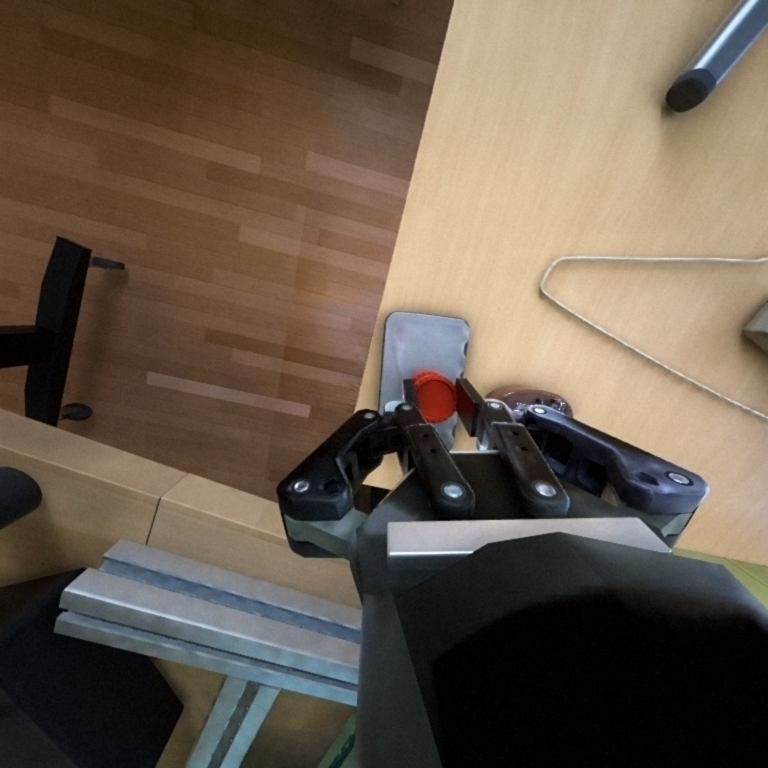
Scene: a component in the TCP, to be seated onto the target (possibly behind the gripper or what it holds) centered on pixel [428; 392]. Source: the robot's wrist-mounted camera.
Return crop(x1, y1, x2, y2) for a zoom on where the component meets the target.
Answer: crop(380, 330, 480, 430)
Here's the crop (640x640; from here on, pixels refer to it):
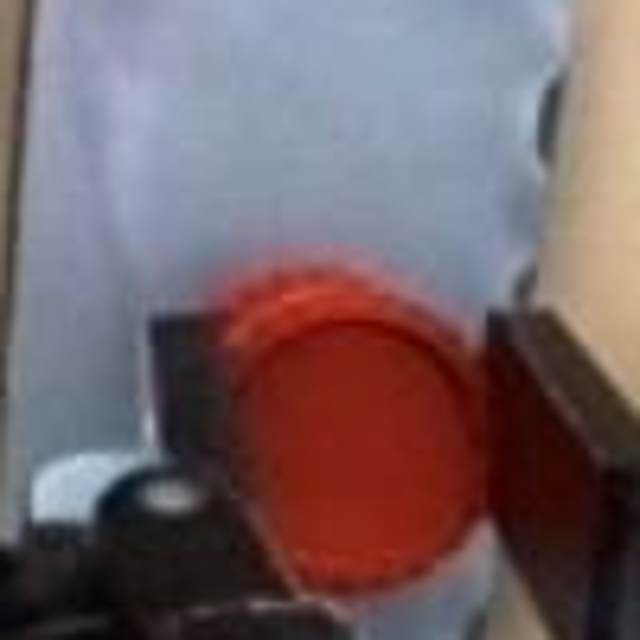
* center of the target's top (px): (311, 402)
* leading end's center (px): (338, 436)
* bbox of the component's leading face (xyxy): [188, 285, 489, 583]
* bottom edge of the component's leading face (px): (335, 584)
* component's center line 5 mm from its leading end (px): (347, 443)
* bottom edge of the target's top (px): (306, 533)
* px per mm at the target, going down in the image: 8.3
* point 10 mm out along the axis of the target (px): (330, 427)
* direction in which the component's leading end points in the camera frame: [0.02, -0.09, 1.00]
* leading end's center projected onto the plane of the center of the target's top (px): (304, 391)
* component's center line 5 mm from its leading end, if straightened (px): (349, 450)

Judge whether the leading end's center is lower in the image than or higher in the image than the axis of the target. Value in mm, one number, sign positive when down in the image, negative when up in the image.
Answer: -1.4

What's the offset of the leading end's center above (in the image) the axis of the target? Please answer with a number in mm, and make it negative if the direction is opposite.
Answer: 1.4

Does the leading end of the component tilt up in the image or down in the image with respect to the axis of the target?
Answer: down

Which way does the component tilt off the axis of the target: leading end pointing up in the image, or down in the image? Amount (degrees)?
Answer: down, 8°
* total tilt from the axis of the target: 9°
